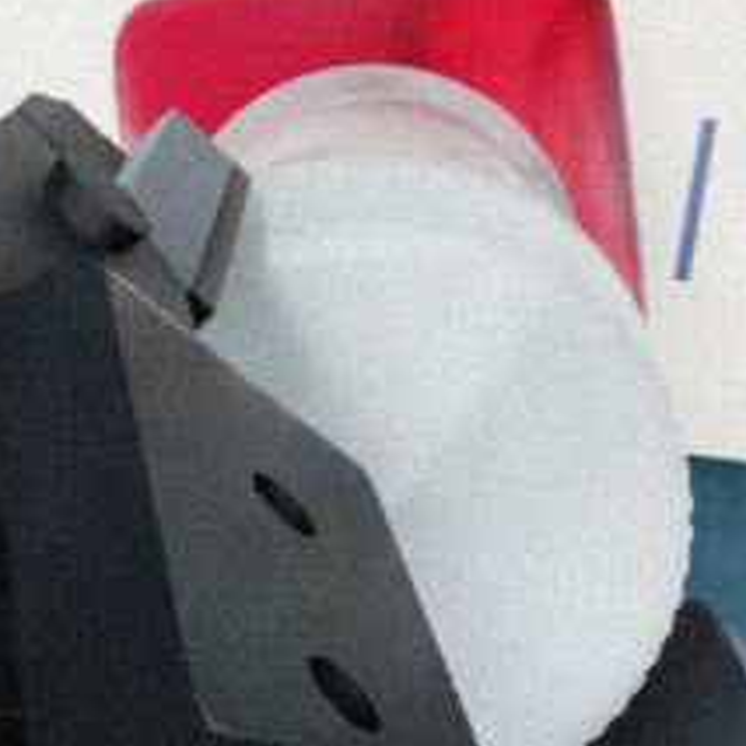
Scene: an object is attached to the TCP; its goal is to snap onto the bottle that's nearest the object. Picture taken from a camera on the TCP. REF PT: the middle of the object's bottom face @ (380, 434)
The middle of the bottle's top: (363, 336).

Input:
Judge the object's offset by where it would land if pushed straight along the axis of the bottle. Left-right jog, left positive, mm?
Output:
2.3 mm

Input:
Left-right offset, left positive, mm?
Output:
-2.3 mm

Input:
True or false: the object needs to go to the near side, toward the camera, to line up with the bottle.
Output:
False

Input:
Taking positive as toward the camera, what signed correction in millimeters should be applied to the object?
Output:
-2.6 mm

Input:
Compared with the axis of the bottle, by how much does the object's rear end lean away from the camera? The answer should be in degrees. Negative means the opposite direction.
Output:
1

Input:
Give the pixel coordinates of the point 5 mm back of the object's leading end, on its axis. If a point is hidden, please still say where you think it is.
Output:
(377, 460)

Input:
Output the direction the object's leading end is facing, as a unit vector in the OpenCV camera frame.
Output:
[-0.01, -0.24, 0.97]

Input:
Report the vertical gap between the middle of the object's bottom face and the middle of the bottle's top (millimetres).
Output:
30.6

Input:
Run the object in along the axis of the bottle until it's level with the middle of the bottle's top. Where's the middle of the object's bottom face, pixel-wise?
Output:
(394, 311)

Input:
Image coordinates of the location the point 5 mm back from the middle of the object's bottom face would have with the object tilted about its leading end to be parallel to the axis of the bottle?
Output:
(377, 459)
